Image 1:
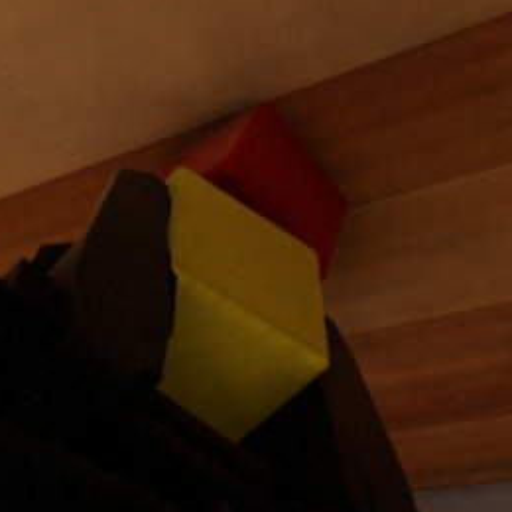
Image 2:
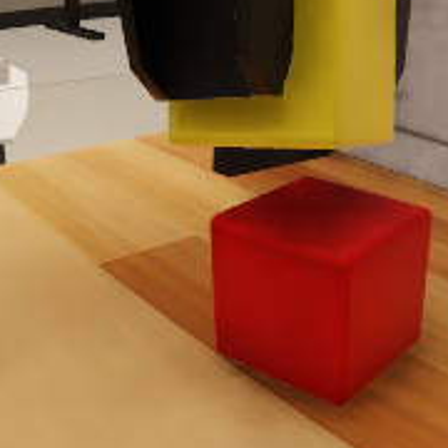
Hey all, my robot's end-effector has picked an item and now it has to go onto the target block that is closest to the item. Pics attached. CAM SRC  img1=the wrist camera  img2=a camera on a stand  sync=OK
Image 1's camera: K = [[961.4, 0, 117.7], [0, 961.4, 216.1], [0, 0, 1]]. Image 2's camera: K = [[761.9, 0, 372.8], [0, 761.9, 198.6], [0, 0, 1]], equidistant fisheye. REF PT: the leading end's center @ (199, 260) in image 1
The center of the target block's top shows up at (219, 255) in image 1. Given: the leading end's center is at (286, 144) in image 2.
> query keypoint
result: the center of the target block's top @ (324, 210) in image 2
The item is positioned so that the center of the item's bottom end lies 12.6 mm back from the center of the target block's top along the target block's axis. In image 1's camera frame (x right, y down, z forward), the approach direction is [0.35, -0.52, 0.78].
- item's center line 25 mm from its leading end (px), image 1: (194, 357)
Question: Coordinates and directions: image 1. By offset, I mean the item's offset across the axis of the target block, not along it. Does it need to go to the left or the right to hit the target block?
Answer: right
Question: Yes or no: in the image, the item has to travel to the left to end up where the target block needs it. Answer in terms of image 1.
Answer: No
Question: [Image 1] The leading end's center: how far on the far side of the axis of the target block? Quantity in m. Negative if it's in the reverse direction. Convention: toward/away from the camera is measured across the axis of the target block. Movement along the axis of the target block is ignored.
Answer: -0.0066
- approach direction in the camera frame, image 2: [-0.06, 0.93, 0.35]
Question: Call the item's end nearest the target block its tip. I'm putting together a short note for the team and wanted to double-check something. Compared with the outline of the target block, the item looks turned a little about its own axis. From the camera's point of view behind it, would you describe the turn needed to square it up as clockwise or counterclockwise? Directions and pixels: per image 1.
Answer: Clockwise
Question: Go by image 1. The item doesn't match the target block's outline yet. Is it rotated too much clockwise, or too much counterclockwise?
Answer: It's rotated too much counterclockwise.
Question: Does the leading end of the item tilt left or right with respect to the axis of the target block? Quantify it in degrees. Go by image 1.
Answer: left, 14.5°
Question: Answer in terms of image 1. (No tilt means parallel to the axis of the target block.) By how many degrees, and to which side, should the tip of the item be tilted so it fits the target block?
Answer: 14.5° to the right
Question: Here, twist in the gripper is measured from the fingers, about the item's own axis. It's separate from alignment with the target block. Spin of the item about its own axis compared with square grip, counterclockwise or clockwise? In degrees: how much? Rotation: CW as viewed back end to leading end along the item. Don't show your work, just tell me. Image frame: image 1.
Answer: counterclockwise, 6.2°
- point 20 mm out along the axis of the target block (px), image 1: (188, 317)
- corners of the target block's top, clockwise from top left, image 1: (117, 229), (229, 161), (327, 282), (210, 337)
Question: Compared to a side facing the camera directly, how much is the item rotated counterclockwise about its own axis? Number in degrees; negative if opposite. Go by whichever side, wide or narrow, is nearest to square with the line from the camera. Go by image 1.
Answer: -34.6
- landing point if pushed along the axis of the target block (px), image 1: (218, 223)
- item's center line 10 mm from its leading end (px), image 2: (287, 85)
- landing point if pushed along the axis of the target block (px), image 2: (285, 213)
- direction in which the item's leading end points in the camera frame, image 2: [-0.01, 0.99, 0.11]
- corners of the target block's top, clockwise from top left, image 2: (206, 214), (306, 172), (436, 206), (347, 261)
